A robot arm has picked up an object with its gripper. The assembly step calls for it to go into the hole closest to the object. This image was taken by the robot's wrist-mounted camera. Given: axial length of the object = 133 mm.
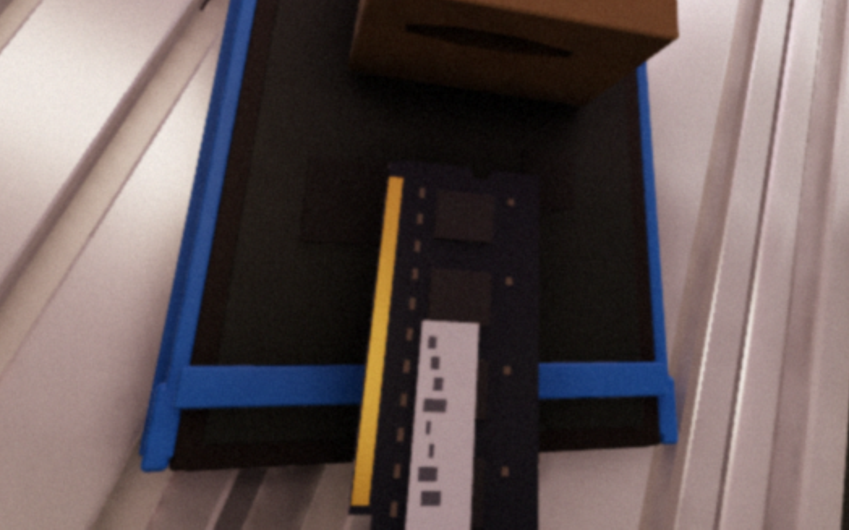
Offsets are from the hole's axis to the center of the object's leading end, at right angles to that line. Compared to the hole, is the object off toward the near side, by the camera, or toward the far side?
Toward the far side, 5.7 mm.
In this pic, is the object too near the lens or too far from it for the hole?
Too far
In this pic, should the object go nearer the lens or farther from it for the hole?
Nearer
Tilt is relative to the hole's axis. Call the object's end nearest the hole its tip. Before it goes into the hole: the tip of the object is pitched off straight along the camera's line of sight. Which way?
Away from the lens
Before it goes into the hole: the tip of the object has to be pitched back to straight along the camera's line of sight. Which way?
Toward the lens
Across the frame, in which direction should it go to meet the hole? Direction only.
right
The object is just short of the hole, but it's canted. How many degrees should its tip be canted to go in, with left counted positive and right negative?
-2°
